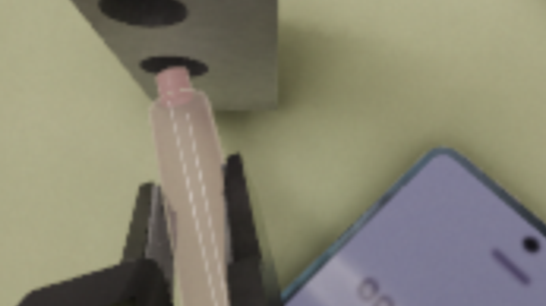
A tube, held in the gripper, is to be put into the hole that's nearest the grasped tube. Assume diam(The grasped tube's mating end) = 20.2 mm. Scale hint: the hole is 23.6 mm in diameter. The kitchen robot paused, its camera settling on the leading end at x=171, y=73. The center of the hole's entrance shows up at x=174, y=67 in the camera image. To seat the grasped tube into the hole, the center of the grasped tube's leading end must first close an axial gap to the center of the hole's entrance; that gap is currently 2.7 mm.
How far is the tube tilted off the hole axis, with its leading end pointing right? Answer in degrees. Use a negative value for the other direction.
-17
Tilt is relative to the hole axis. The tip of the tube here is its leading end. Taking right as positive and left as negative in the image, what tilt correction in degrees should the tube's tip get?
17°
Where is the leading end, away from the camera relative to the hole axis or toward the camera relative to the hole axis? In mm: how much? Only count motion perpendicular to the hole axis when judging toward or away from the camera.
Can't tell exactly from this view: probably between 13.0 mm toward and 2.0 mm away. I'd look again from closer, or from another side.
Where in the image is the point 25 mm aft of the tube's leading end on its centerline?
x=187, y=149
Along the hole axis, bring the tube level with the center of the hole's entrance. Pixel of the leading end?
x=172, y=65
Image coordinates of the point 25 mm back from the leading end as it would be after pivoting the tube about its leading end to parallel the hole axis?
x=164, y=152
